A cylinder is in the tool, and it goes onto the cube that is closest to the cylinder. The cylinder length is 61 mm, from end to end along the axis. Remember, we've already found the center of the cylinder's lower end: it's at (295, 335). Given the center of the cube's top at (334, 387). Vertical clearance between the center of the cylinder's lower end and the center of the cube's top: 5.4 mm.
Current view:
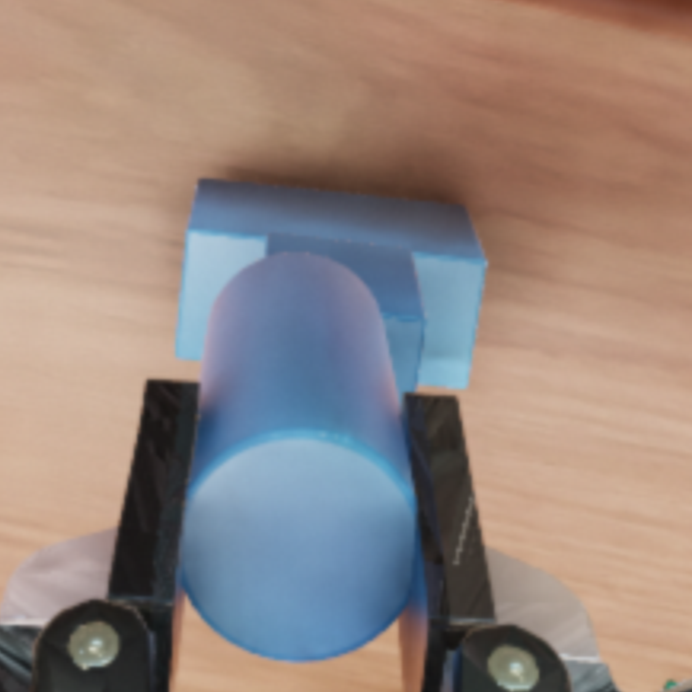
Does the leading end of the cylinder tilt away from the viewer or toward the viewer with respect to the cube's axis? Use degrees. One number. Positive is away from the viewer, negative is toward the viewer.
5
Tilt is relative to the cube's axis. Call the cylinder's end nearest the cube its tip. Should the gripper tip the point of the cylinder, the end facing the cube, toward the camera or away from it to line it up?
Toward the camera
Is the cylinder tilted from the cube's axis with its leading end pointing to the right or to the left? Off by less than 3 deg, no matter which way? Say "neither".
neither
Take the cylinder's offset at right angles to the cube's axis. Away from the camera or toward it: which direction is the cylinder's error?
Toward the camera.
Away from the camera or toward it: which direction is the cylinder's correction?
Away from the camera.
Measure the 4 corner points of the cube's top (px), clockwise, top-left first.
(262, 298), (429, 318), (404, 474), (241, 455)
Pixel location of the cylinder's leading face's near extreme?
(292, 250)
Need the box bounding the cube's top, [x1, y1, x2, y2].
[241, 298, 429, 474]
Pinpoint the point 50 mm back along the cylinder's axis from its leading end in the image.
(298, 499)
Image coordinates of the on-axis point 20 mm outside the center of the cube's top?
(338, 456)
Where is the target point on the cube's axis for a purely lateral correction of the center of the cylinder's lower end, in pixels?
(335, 405)
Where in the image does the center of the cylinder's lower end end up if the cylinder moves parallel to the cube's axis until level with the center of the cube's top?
(295, 319)
